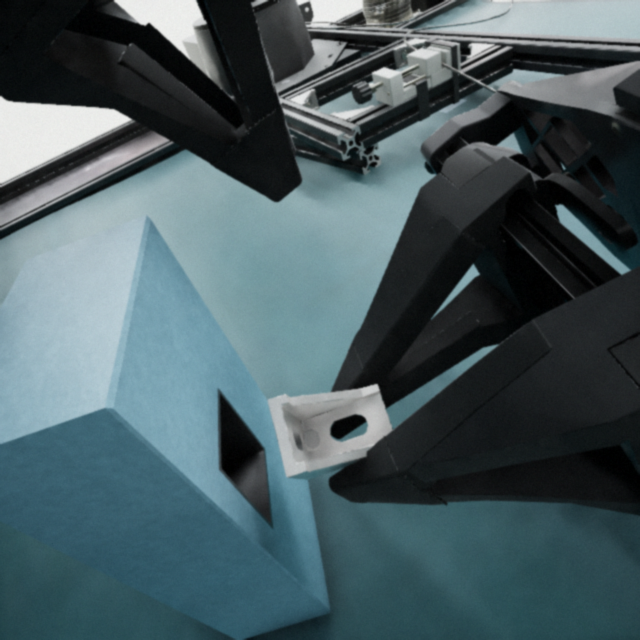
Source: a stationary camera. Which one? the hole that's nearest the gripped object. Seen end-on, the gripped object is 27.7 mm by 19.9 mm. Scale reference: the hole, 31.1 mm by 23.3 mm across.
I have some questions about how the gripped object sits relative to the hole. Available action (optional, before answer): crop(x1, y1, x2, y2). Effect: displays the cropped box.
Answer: crop(190, 350, 430, 590)
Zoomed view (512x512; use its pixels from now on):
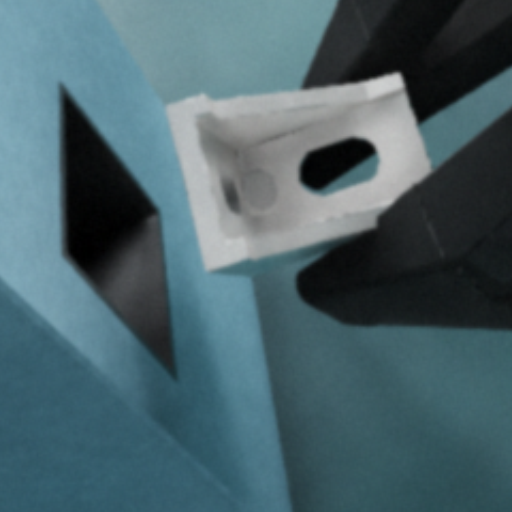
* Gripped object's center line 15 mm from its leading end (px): (325, 159)
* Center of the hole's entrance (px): (119, 231)
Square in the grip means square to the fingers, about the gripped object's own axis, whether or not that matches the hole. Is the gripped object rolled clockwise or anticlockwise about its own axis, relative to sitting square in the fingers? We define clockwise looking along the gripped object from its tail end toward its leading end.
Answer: Anticlockwise
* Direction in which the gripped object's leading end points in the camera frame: [-0.95, 0.31, 0.03]
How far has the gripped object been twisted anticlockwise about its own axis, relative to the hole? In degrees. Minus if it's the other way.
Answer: +27
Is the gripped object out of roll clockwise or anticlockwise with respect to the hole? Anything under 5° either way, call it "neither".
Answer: Anticlockwise
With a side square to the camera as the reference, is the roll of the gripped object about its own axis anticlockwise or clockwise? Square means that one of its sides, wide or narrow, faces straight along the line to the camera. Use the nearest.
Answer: Clockwise
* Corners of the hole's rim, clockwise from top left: (63, 87), (157, 212), (173, 370), (67, 258)
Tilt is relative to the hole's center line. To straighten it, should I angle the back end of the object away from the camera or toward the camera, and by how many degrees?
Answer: Toward the camera, 2 degrees
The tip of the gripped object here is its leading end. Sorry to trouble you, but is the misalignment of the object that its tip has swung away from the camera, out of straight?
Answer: No
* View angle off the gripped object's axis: 80°
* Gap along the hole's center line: 12.1 mm
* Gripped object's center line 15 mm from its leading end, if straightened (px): (324, 158)
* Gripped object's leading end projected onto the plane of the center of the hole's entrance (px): (118, 227)
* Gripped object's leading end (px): (209, 196)
